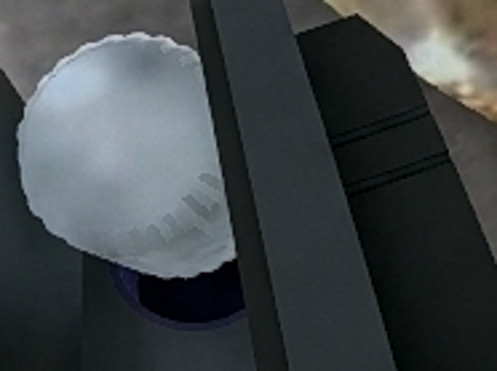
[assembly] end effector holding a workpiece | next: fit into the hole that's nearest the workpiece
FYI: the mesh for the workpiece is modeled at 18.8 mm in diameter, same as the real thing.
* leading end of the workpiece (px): (180, 188)
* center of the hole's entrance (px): (198, 244)
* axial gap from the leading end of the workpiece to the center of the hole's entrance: 15.3 mm
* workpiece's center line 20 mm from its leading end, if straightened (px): (140, 81)
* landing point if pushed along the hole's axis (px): (201, 243)
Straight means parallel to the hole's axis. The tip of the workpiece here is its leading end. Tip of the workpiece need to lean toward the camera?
Yes
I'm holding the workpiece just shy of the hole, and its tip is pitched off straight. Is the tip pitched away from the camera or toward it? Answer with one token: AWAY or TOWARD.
AWAY
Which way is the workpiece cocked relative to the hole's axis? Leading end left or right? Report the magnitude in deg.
right, 9°
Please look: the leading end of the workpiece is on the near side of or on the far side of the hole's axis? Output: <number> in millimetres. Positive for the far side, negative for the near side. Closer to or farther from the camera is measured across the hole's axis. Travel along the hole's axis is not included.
0.0
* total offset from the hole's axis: 0.3 mm
